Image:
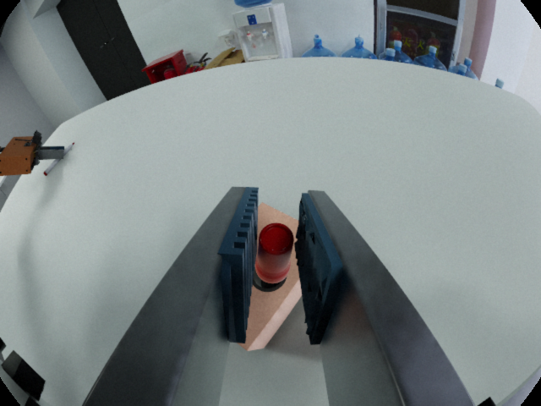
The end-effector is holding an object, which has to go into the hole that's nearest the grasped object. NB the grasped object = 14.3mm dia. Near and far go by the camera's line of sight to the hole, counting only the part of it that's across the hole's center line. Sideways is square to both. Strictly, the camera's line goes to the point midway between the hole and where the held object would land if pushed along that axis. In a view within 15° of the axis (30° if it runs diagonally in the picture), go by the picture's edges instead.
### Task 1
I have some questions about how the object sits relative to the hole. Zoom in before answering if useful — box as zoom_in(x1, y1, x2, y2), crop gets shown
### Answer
zoom_in(200, 220, 340, 360)
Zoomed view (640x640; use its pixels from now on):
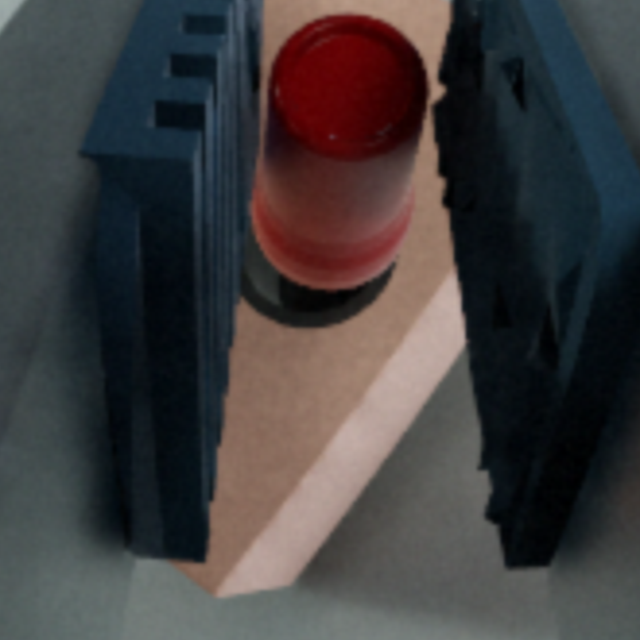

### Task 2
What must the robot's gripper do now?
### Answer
Swing the object's upper end 9° left and 9° away from the camera, pivoting on its bottom. Shift the object 3.2 mm left and 5.3 mm away from the camera. Then guide it straight in.

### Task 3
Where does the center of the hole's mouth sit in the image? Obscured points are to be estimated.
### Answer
(311, 244)

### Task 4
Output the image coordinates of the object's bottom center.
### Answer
(330, 215)

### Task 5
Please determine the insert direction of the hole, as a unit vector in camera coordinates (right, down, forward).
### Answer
[0.18, 0.56, 0.81]

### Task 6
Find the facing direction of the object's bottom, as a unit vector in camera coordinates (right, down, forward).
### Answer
[-0.03, 0.52, 0.85]

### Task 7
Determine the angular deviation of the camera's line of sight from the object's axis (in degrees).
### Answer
15

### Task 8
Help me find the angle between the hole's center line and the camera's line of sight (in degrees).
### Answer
20

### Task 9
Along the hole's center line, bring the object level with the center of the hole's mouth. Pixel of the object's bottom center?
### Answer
(361, 267)

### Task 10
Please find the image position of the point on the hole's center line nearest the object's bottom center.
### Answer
(273, 189)
